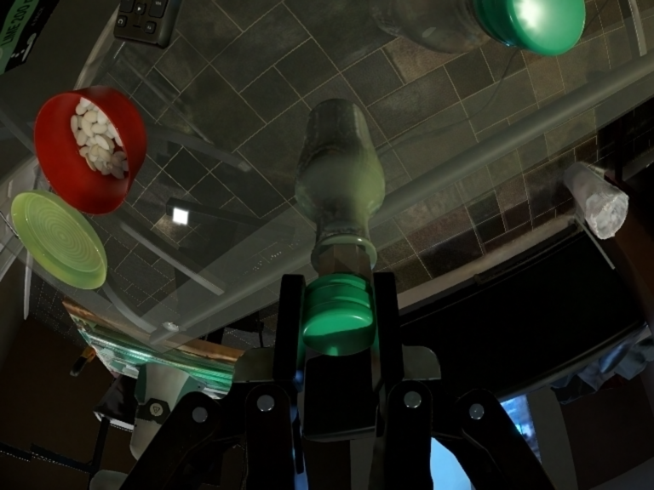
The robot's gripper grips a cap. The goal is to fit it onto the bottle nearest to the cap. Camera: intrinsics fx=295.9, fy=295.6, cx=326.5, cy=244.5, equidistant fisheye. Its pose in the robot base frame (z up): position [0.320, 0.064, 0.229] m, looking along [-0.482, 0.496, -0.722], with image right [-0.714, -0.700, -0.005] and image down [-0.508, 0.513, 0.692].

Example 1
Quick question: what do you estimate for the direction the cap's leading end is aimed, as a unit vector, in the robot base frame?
[-0.07, 0.06, -1.00]

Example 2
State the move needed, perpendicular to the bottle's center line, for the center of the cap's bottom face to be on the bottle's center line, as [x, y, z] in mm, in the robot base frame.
[-1.5, -2.0, 0.0]

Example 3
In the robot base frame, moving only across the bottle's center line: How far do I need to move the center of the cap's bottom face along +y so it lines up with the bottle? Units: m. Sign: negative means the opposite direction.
-0.0020

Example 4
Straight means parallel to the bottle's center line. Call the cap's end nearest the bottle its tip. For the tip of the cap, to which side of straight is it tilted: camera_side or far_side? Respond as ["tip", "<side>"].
["tip", "far_side"]

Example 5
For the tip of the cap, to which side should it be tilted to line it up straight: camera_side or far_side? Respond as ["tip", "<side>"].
["tip", "camera_side"]

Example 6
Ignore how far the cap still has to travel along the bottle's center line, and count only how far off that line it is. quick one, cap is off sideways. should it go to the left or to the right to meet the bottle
to the right

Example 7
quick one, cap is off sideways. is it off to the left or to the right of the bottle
to the left

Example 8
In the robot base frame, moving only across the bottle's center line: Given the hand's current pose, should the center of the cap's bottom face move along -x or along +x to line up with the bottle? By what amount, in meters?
-x, 0.0015 m
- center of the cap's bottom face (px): [338, 298]
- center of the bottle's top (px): [345, 289]
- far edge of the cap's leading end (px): [339, 320]
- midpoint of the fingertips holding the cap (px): [338, 289]
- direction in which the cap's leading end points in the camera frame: [0.01, -0.62, 0.78]
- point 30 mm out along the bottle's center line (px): [348, 365]
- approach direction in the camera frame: [0.00, -0.69, 0.72]
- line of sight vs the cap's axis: 49 deg
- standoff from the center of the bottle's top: 0.0041 m
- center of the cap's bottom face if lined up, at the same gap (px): [345, 298]
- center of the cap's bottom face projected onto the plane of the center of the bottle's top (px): [338, 289]
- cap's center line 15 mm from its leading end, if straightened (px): [339, 335]
